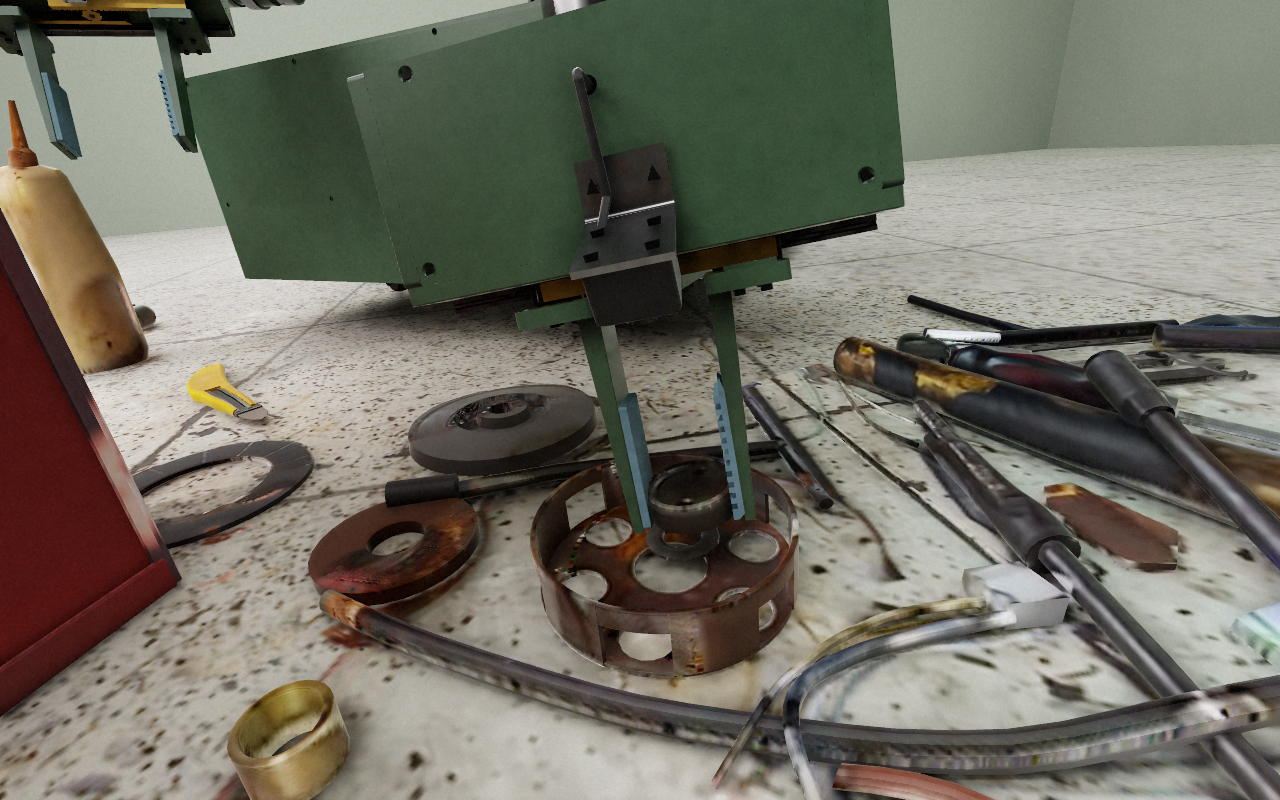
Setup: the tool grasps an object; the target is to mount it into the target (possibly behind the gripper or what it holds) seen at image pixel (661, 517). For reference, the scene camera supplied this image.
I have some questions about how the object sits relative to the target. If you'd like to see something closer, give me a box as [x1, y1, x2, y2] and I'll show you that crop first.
[440, 200, 980, 740]
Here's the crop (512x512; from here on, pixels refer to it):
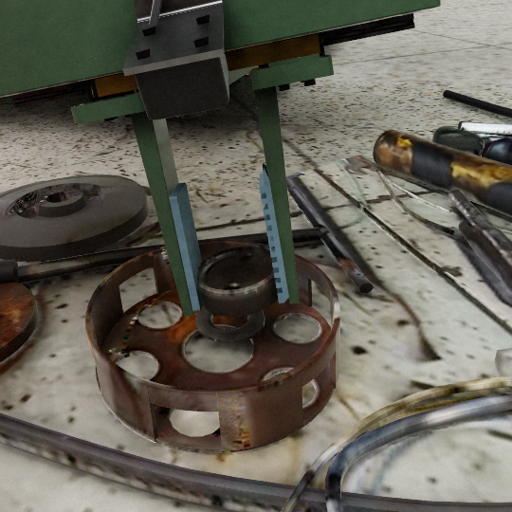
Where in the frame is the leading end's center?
(241, 291)
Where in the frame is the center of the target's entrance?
(210, 301)
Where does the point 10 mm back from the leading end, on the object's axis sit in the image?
(237, 269)
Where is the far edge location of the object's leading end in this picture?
(239, 270)
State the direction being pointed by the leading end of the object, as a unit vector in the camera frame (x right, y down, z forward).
[0.21, 0.91, 0.35]
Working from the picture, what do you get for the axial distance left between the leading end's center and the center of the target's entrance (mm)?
2.5 mm
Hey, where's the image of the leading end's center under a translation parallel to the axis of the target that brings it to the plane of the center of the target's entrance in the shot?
(241, 297)
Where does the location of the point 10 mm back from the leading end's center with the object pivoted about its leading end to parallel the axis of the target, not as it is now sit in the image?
(240, 269)
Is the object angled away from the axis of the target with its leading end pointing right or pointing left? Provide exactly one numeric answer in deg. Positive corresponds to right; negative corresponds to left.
+8
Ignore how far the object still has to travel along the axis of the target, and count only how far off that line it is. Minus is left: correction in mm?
-12.4 mm
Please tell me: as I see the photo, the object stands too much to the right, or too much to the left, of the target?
Too much to the right
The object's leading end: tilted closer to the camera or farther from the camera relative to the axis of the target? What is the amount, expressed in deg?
Closer, 2 deg
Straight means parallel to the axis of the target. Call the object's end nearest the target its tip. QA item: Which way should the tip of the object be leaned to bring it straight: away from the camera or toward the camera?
The tip should be leaned 2° away from the camera.
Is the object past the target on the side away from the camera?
Yes
